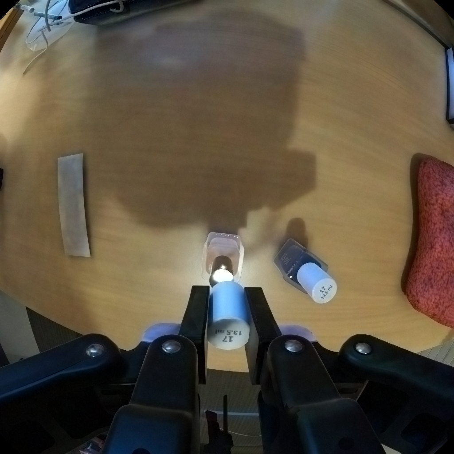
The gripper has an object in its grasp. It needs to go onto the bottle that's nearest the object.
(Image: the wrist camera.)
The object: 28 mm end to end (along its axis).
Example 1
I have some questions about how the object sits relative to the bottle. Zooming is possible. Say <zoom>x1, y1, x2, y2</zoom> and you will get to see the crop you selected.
<zoom>170, 260, 280, 370</zoom>
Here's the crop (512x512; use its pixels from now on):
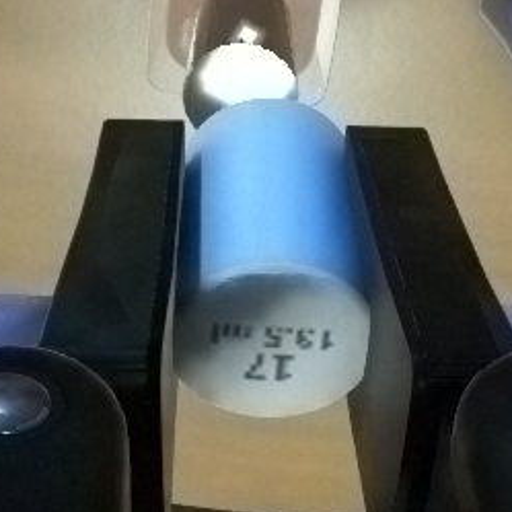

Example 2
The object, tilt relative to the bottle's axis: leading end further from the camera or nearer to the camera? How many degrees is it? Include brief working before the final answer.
If it were straight, the object would be seen about 28° from end-on
It's seen about 31° from end-on
Its tail end leans 31 - 28 = 3° further from the camera, so its leading end points nearer to the camera
=> nearer, 3 degrees

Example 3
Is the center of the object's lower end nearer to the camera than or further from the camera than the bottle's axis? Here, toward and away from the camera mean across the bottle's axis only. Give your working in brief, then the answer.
Leading end at [268, 171], bottle at [240, 97]
Gap along the axis ≈ 13.6 mm
Pushed straight on, it lands at [267, 116]
Its miss has a component of 18.0 px further from the camera
Scale that way ≈ 7.98 px/mm
Offset = 18.0 / 7.98 = 2.3 mm
=> further

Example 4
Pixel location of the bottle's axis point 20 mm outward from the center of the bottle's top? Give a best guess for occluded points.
[236, 181]

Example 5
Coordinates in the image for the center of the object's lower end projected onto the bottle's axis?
[238, 151]
